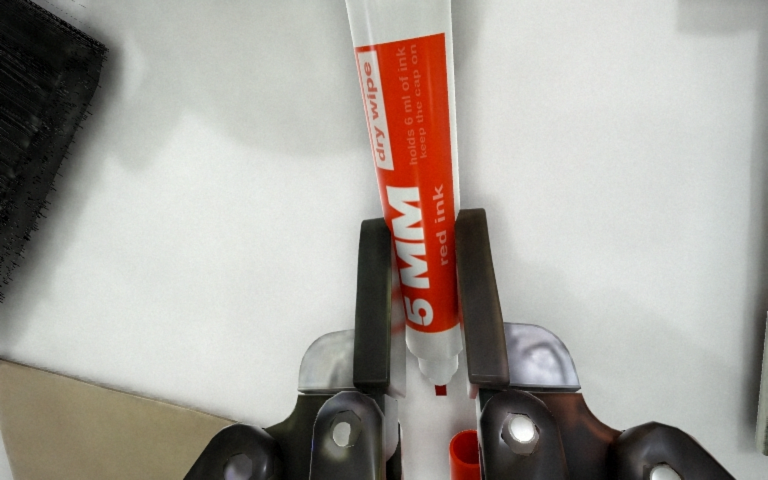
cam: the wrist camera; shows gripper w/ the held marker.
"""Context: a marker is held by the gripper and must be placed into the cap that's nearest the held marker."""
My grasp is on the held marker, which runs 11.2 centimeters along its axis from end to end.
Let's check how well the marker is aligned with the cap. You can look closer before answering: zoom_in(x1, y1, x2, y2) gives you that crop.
zoom_in(300, 230, 550, 480)
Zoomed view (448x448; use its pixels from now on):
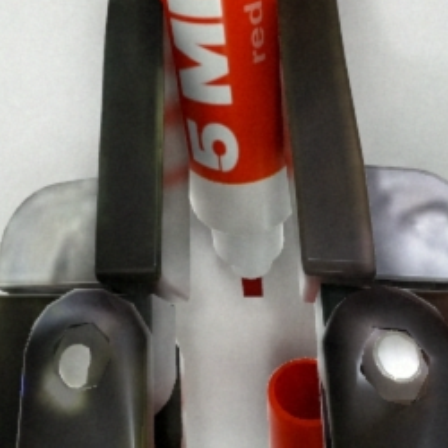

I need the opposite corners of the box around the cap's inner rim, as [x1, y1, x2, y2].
[274, 363, 341, 419]

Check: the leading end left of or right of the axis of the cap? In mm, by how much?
6.9 mm left

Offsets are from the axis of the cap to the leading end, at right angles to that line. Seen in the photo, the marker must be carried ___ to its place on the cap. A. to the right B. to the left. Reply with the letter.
A

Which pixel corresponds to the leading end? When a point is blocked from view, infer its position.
(253, 289)

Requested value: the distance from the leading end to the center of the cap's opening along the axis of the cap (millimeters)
25.8

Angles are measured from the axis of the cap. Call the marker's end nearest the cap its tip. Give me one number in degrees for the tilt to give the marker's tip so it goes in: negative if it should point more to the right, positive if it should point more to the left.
-1.9°

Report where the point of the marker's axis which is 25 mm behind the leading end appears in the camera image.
(240, 178)

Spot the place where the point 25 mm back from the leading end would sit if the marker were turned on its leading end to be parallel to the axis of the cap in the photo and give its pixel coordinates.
(233, 161)

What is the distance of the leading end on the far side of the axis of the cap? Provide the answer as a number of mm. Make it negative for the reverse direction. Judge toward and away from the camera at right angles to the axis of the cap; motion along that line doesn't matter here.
-2.3

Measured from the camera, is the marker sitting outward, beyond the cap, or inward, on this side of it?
Inward

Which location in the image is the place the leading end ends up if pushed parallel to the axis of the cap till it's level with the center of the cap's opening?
(271, 403)

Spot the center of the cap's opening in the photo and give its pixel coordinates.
(307, 390)

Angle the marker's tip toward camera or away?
toward
